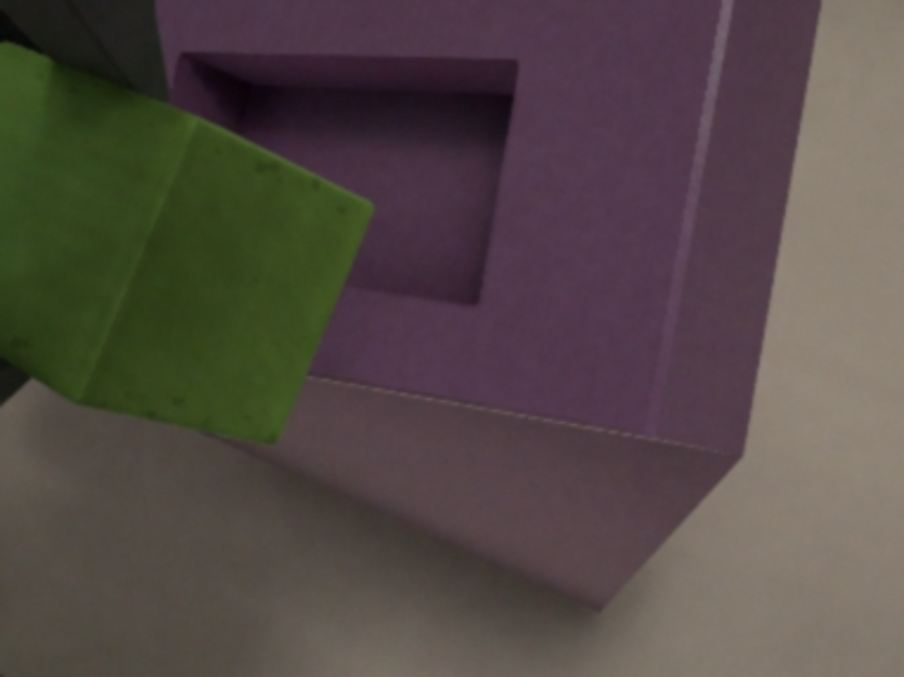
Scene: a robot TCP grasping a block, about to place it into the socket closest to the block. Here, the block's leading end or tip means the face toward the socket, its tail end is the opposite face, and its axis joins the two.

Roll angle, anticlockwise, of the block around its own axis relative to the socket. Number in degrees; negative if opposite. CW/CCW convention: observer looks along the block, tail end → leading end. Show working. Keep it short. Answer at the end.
Across its leading end, its midline runs from (107, 352) to (204, 134)
Matched to the socket, that would run from (124, 358) to (185, 130)
So it's rolled about 13° clockwise
=> -13
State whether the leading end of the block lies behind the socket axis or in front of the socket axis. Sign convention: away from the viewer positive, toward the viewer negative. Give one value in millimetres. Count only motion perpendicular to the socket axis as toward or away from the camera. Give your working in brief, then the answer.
Leading end at (155, 243), socket at (314, 167)
Gap along the axis ≈ 35.2 mm
Pushed straight in, it lands at (345, 296)
Its miss has a component of 70.6 px toward the viewer
Scale that way ≈ 5.24 px/mm
Offset = 70.6 / 5.24 = 13.5 mm
=> -13.5
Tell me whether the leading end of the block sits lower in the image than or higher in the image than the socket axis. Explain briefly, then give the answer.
Leading end at (155, 243), socket at (314, 167)
Gap along the axis ≈ 35.2 mm
Pushed straight in, it lands at (345, 296)
Its miss has a component of 111.8 px toward the bottom of the picture
Scale that way ≈ 6.93 px/mm
Offset = 111.8 / 6.93 = 16.1 mm
=> lower
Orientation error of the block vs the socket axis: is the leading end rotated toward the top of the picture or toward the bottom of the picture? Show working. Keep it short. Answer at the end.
Leading end at (155, 243)
20 mm back along its center line: (14, 191)
If it were straight, that would be at (11, 203)
The difference has a component of 11.8 px toward the top of the picture
At about 9.44 px/mm, that's 11.8 / 9.44 = 1.3 mm
Its tail end leans asin(1.3 / 20) = 4° that way, so its leading end points toward the bottom of the picture
=> down
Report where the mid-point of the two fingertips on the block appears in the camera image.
(61, 203)
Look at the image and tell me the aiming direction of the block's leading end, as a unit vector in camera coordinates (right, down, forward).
[0.45, 0.23, 0.86]
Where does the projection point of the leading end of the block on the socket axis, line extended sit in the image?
(127, 93)
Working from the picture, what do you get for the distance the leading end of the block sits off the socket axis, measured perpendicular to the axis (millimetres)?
21.0 mm
